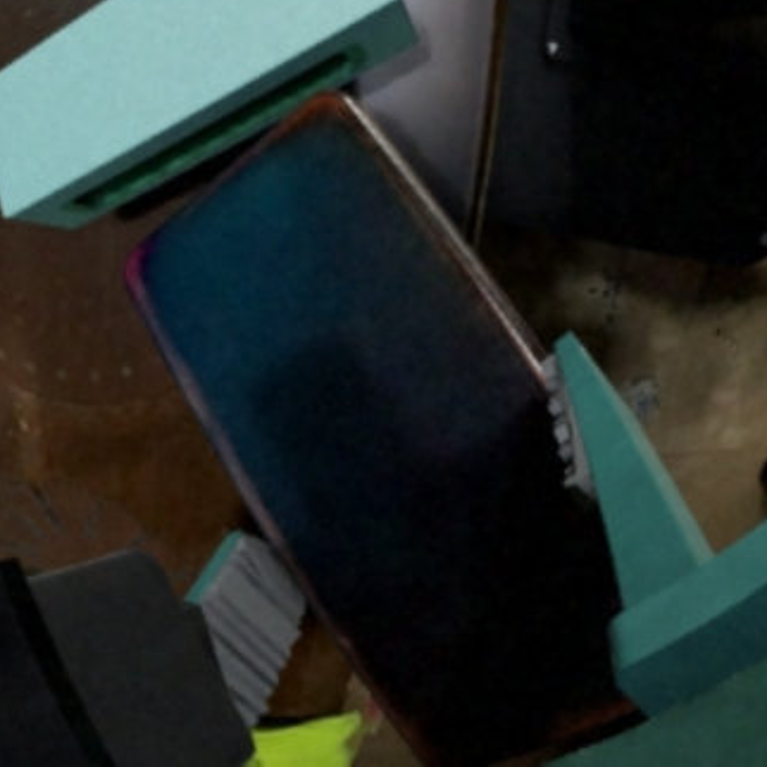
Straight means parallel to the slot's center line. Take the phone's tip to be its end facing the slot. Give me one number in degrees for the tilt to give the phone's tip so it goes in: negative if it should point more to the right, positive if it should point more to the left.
-9°

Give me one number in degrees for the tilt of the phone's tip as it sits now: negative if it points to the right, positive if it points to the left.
+9°

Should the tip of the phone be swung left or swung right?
It should be swung right.

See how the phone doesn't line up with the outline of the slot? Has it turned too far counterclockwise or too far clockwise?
counterclockwise

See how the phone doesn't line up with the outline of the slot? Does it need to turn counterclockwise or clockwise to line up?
clockwise

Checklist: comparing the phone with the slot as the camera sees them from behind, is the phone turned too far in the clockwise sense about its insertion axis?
No

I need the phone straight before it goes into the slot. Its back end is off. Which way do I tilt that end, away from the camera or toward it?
Away from the camera.

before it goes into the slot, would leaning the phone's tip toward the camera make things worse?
no

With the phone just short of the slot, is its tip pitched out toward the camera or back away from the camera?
Back away from the camera
